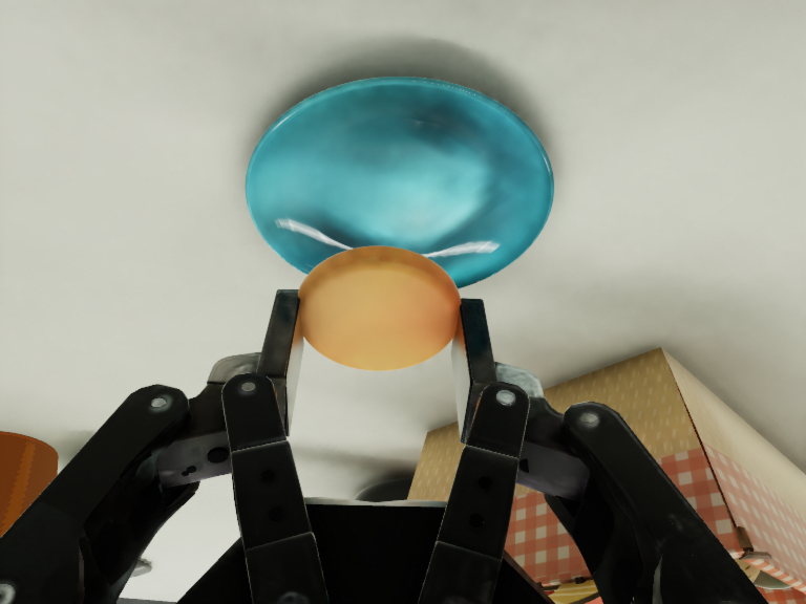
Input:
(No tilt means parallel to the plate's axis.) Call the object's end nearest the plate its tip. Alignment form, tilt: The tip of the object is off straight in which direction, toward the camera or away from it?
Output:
The tip is off straight by 10° away from the camera.
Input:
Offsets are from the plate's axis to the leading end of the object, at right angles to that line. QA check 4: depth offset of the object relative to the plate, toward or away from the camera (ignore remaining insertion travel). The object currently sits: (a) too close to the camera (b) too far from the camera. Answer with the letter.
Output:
a
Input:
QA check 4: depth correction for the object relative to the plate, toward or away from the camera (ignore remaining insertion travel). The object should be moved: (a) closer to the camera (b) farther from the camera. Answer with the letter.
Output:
b
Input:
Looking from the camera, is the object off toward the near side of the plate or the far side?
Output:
Near side
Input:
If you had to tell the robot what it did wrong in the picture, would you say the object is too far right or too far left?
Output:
I'd say it's too far left.
